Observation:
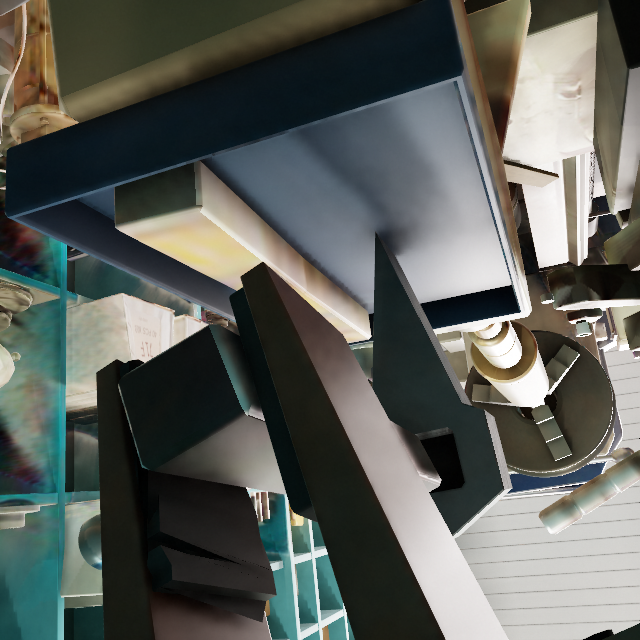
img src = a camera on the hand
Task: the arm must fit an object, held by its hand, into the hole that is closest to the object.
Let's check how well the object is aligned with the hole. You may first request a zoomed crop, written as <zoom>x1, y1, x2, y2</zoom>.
<zoom>330, 390, 510, 570</zoom>
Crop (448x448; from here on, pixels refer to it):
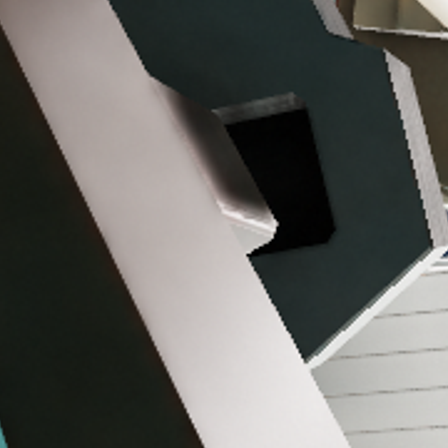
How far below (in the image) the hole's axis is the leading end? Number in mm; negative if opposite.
3.0
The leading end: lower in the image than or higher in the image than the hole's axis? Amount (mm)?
3.0 mm lower
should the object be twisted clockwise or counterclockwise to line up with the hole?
clockwise
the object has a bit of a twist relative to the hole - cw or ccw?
ccw
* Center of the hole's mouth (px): (239, 180)
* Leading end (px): (183, 209)
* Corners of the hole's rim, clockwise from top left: (146, 124), (302, 90), (338, 240), (177, 271)
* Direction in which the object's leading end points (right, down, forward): [0.42, 0.32, 0.85]
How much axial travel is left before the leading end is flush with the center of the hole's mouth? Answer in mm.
Unclear when looking along the axis: roughly 0 to 15 mm. A look from the side would help.
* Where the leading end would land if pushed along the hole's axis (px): (199, 209)
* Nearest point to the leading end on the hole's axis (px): (225, 179)
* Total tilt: 7 degrees
